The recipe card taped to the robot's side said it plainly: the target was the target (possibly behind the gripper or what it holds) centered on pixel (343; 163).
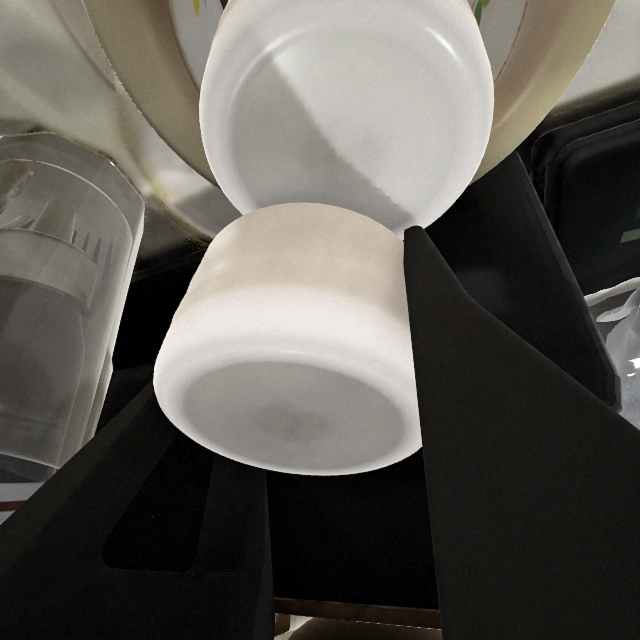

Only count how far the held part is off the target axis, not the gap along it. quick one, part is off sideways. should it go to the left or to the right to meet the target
to the right
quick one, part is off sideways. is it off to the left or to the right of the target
to the left
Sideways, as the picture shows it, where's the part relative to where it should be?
Too far left
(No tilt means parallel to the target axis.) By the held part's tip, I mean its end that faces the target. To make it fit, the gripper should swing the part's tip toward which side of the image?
Left
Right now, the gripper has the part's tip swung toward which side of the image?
Right
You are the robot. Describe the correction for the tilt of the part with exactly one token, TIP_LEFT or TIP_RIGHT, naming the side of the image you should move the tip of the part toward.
TIP_LEFT
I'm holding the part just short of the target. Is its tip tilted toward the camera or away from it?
Away from the camera.
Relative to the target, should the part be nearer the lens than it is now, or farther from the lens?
Nearer
